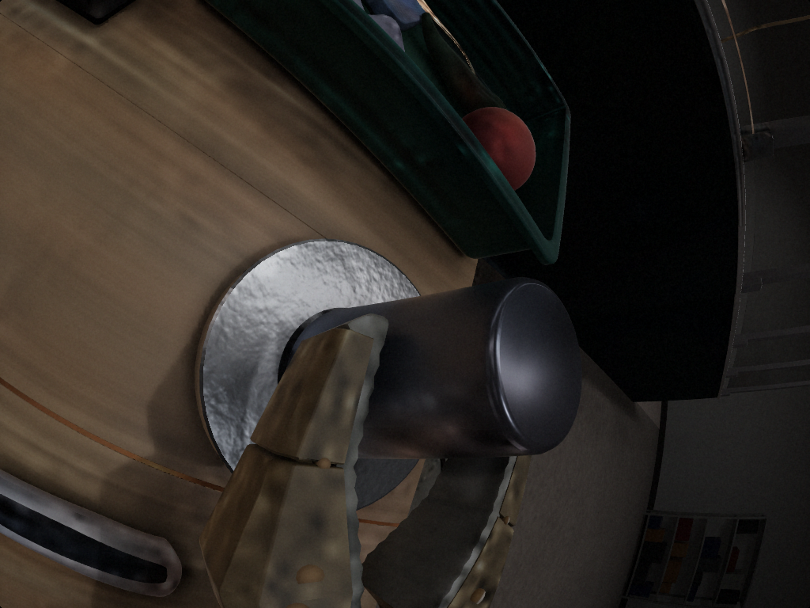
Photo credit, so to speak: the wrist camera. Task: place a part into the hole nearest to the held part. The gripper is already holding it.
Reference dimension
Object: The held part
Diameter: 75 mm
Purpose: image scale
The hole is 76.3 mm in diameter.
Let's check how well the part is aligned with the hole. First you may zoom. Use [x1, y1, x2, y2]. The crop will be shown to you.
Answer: [220, 168, 660, 608]
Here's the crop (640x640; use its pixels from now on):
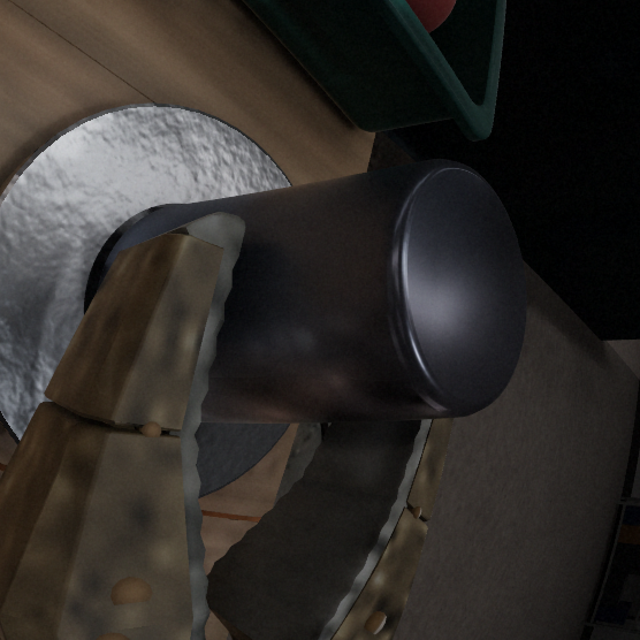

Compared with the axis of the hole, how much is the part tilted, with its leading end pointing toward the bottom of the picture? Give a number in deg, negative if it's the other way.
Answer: 5

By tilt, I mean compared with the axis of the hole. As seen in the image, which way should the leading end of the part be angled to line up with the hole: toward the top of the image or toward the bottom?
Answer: top

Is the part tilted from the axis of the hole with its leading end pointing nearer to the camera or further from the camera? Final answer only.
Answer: further

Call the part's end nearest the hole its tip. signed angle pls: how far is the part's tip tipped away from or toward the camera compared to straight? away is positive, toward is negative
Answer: +5°

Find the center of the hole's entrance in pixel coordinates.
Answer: (184, 309)

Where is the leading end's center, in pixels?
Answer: (200, 312)

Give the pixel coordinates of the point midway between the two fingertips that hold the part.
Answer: (318, 293)

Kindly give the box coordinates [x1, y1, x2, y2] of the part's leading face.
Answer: [95, 204, 287, 422]

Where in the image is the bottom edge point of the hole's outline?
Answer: (173, 414)

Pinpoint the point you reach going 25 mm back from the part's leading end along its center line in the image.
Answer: (241, 309)

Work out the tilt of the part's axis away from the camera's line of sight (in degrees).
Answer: 29

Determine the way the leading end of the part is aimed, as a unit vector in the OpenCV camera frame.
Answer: [-0.60, 0.22, 0.77]

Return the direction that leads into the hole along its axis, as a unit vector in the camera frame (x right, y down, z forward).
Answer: [-0.66, 0.11, 0.74]

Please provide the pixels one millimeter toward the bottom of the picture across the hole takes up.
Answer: 2.8

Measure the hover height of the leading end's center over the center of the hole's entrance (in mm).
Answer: 10.9

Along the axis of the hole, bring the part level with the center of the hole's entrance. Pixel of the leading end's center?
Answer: (183, 310)

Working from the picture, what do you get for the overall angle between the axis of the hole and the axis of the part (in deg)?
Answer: 8
